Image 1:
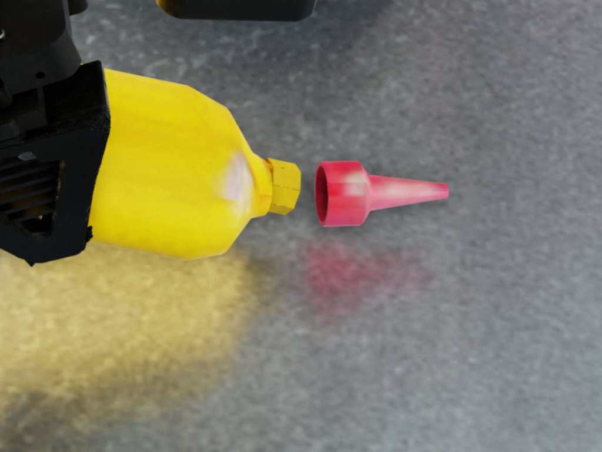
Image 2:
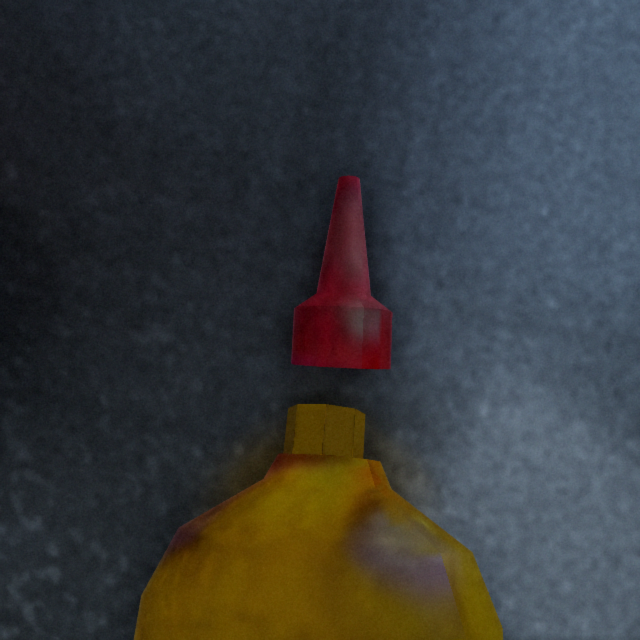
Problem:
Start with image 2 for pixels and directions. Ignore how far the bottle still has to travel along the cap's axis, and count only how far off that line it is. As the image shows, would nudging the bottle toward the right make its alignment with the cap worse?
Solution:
No

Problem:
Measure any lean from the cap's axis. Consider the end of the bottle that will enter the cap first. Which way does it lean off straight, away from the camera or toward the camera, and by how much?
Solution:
Away from the camera, 18°

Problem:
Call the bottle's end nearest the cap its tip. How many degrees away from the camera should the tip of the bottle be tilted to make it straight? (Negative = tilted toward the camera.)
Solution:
-18°

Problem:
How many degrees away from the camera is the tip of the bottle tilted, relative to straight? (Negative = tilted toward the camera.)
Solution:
18°
